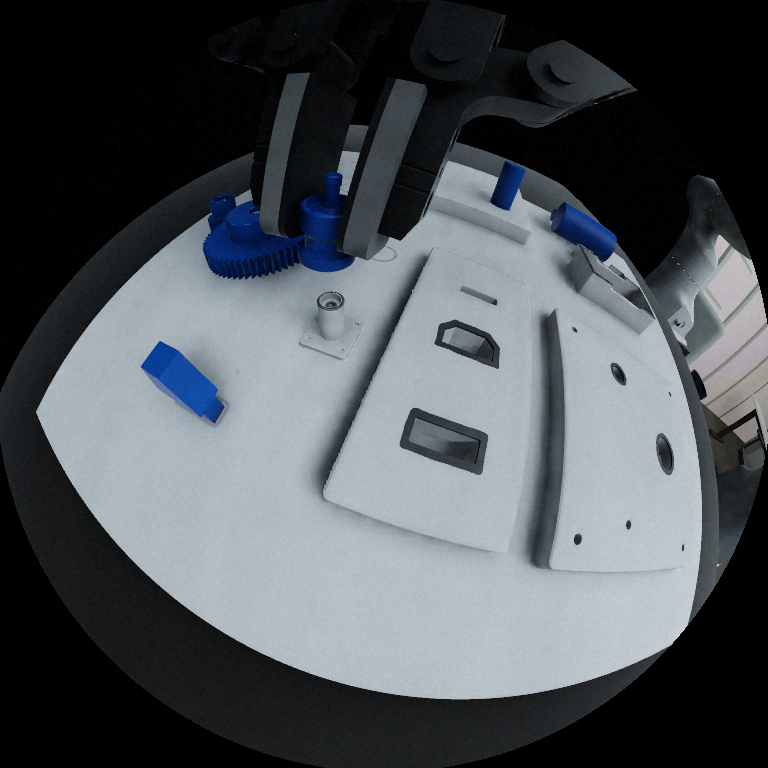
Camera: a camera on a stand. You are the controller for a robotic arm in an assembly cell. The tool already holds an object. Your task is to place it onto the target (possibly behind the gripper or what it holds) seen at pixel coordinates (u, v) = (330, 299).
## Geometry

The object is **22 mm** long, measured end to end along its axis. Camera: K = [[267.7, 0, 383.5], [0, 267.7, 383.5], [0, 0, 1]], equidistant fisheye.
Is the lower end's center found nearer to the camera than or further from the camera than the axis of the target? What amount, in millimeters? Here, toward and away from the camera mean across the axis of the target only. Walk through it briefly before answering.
Lower end at x=326, y=255, target at x=330, y=299
Gap along the axis ≈ 17.0 mm
Pushed straight on, it lands at x=328, y=303
Its miss has a component of 3.3 px nearer to the camera
Scale that way ≈ 2.25 px/mm
Offset = 3.3 / 2.25 = 1.5 mm
Final answer: 1.5 mm nearer

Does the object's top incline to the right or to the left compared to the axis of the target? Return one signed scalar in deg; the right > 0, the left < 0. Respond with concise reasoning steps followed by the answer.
Lower end at x=326, y=255
20 mm back along its center line: x=333, y=183
If it were straight, that would be at x=326, y=181
The difference has a component of 6.5 px to the right
At about 4.8 px/mm, that's 6.5 / 4.8 = 1.4 mm
Its top leans asin(1.4 / 20) = 4° that way, so its lower end points to the left
Final answer: 4

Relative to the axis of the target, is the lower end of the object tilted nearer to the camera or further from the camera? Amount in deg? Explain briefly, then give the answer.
If it were straight, the object would be seen about 57° from end-on
It's seen about 54° from end-on
Its top leans 57 - 54 = 3° nearer to the camera, so its lower end points further from the camera
Final answer: 3° further

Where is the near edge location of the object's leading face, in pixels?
x=327, y=273

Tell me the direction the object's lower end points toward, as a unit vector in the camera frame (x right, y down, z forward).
[-0.19, 0.46, 0.87]

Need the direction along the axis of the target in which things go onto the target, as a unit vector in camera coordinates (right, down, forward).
[-0.12, 0.49, 0.86]
